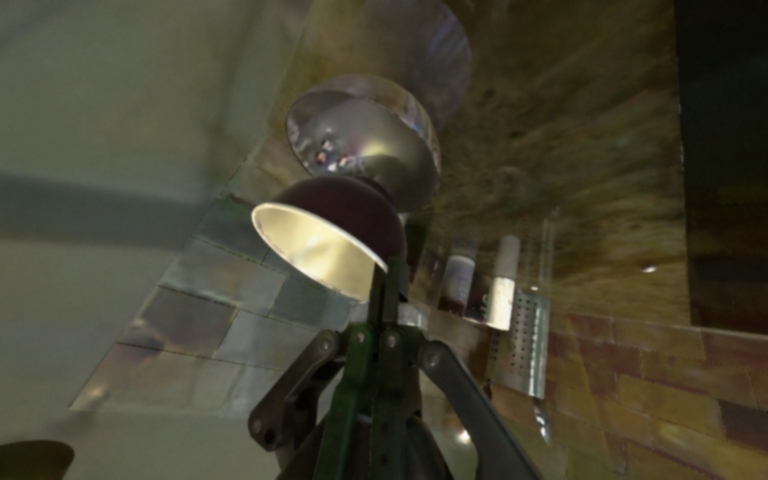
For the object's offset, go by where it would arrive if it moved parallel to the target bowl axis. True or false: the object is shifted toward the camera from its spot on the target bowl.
False
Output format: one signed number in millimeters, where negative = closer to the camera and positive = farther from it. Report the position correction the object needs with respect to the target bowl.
-20.7
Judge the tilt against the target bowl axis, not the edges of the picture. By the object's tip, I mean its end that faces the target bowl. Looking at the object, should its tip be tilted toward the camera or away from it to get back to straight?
toward
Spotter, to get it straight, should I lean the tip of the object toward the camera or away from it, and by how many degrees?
Toward the camera, 8°
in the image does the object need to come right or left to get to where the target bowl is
left
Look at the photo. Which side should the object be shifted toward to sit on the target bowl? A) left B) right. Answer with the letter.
A
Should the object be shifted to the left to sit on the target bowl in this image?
Yes
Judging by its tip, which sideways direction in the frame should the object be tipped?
Left
